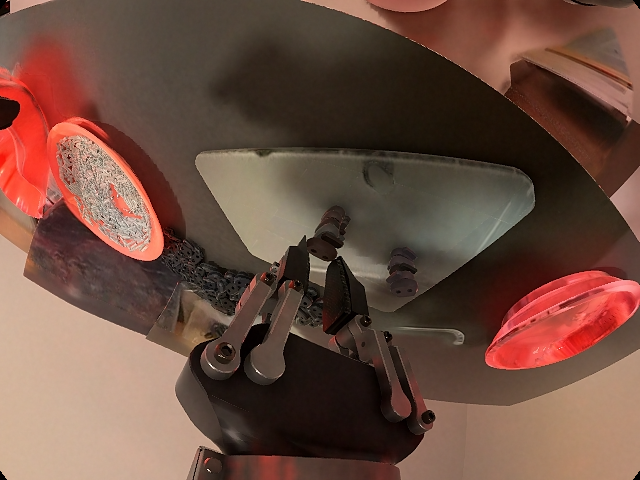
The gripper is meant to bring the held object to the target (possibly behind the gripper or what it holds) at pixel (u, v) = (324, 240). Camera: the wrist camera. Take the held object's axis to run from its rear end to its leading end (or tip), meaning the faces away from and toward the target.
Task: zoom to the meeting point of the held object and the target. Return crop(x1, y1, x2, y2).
crop(260, 190, 360, 290)
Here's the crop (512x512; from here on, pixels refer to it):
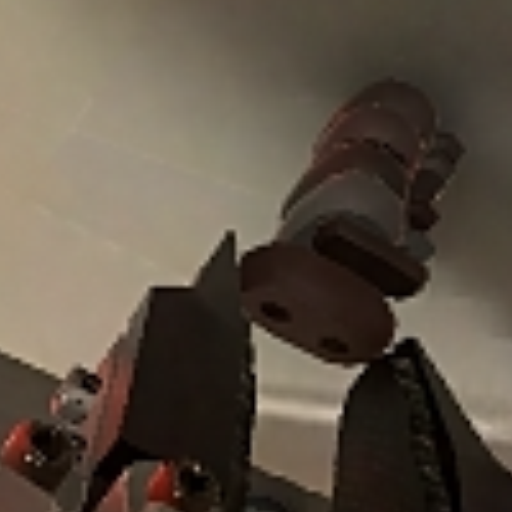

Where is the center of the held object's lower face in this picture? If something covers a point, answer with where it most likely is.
(322, 282)

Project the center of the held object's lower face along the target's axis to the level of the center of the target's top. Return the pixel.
(332, 243)

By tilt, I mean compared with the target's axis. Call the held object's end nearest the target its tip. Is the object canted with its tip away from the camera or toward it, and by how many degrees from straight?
Tip toward the camera, 12.4°

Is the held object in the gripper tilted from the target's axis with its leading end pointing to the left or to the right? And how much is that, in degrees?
4.6° right

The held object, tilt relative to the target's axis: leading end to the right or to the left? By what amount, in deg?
4.6° right

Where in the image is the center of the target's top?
(332, 256)

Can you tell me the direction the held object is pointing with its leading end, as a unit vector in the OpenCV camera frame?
[0.31, -0.81, 0.49]

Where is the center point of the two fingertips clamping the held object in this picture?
(309, 296)

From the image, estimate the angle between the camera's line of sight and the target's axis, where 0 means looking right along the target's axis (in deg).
47.6
